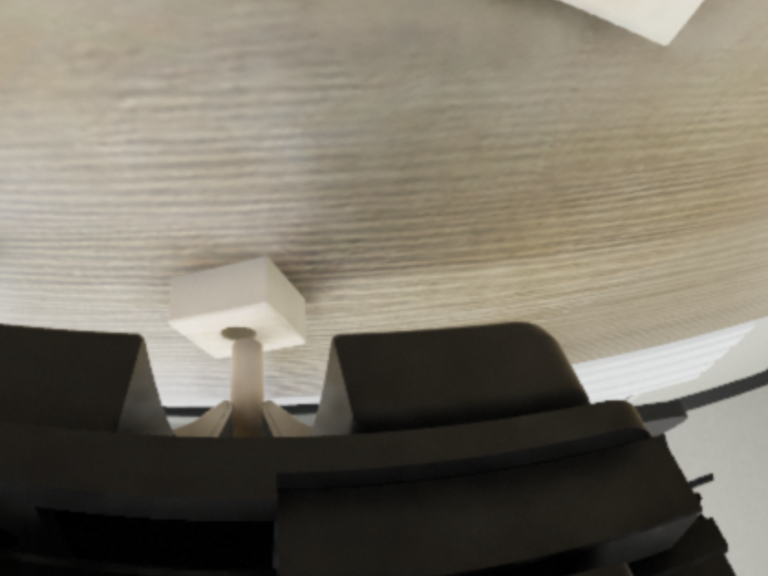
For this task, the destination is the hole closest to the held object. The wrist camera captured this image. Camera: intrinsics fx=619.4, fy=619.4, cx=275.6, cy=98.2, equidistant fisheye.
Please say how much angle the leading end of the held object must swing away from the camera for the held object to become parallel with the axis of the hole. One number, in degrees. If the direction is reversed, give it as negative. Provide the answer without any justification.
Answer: -21

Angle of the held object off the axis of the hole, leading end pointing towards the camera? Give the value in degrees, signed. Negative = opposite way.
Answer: -21

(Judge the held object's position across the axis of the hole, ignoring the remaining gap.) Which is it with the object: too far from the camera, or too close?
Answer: Too far from the camera, 3.4 mm.

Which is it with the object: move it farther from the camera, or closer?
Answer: Move it closer to the camera, 3.4 mm.
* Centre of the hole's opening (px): (238, 334)
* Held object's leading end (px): (247, 347)
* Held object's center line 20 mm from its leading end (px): (246, 401)
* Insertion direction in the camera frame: [-0.01, -0.69, 0.72]
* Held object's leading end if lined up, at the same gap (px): (238, 342)
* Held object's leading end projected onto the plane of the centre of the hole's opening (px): (247, 339)
